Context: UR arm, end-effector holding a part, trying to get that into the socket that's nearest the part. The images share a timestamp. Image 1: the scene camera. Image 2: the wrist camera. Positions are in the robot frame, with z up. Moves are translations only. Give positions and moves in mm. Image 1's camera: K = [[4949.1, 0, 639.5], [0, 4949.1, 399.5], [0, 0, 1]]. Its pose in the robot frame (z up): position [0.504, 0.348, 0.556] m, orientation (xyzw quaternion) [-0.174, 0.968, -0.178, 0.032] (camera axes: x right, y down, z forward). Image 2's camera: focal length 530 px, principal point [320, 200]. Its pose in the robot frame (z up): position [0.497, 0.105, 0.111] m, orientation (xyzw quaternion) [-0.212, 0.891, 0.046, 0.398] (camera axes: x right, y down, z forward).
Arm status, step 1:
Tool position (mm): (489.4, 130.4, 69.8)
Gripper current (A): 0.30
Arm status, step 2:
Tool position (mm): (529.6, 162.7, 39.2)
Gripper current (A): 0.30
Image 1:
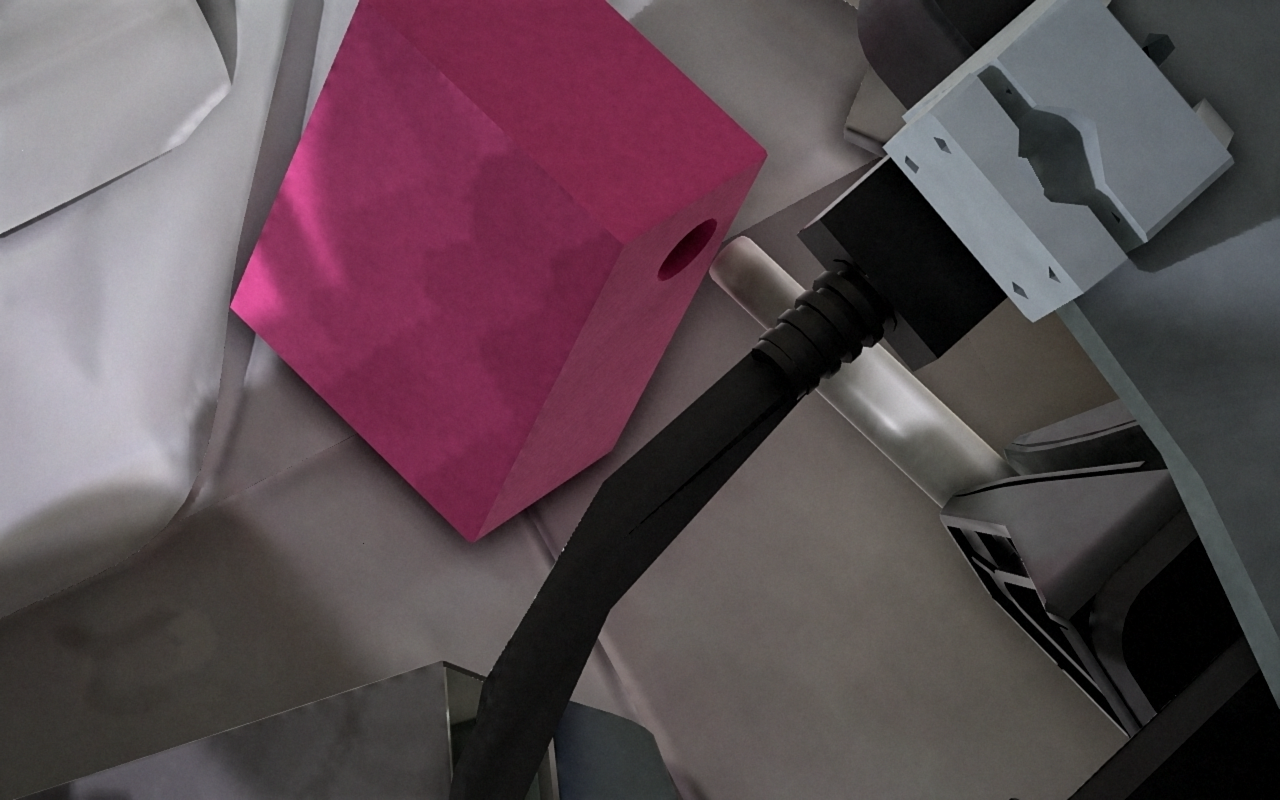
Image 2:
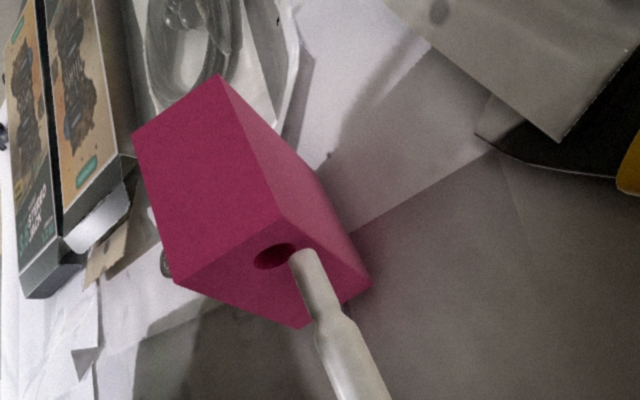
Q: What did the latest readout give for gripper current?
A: 0.30 A
